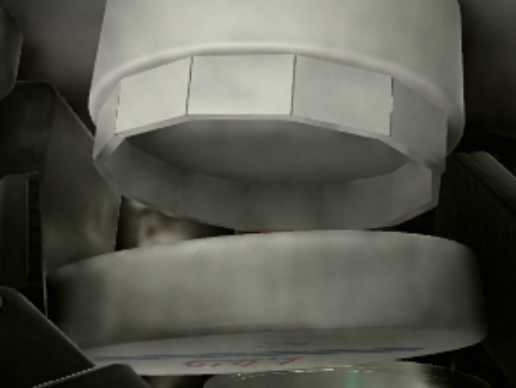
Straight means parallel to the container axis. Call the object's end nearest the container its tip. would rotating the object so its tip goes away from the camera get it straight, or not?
yes

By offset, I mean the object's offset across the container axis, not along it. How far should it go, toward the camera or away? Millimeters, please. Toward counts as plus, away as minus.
-11.0 mm

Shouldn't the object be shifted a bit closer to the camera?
No

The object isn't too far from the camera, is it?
No, it isn't.

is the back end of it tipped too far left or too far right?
right

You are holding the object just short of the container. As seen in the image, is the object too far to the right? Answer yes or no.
No
